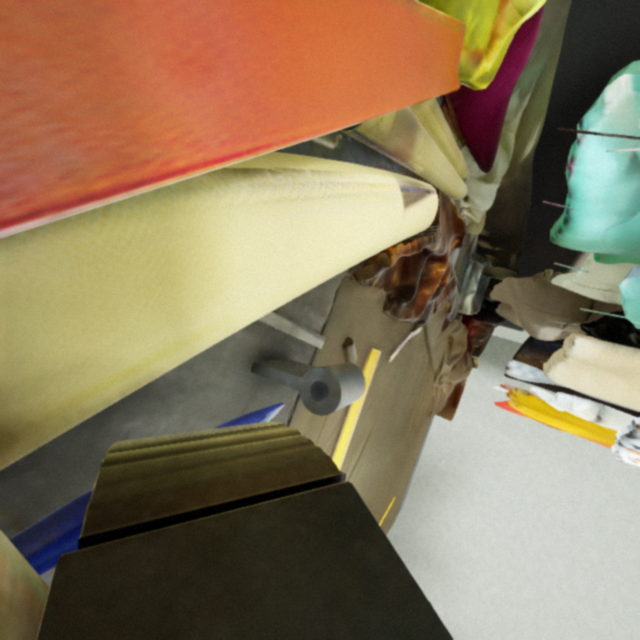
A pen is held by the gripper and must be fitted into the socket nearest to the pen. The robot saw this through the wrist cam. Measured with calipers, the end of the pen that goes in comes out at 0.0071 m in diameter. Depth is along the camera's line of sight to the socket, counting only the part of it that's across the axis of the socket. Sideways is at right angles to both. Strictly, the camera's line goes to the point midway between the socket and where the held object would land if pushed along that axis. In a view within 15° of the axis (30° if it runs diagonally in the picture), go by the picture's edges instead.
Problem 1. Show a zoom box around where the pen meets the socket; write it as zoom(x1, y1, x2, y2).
zoom(220, 350, 330, 460)
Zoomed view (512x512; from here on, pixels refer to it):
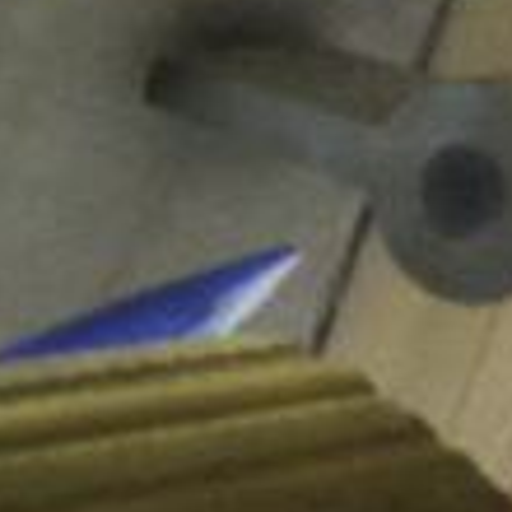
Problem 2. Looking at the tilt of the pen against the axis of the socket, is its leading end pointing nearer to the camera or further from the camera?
nearer
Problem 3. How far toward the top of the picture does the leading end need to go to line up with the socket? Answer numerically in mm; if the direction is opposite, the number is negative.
0.3
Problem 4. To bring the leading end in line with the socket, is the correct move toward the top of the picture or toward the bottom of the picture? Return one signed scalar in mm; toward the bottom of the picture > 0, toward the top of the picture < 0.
-0.3
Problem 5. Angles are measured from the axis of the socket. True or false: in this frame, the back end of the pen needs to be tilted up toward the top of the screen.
True
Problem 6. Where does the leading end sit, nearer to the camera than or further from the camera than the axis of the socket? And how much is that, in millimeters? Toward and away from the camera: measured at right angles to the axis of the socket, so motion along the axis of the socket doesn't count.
0.2 mm further
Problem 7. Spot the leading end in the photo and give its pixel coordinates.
[293, 253]
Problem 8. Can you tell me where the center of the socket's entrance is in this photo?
[463, 192]
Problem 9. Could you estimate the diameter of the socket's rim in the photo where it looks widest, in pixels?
100
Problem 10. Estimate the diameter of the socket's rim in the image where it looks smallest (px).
86
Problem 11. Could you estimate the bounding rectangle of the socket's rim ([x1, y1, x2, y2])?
[420, 143, 507, 242]
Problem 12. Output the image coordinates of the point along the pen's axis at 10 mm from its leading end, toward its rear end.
[202, 306]
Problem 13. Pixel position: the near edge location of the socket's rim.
[504, 178]
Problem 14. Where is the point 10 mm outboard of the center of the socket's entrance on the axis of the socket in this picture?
[409, 210]
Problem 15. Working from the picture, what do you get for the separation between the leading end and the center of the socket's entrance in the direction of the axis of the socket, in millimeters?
27.3
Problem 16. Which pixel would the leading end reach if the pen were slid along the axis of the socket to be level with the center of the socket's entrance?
[461, 196]
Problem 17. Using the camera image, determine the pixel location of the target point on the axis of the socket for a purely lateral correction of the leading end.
[294, 248]
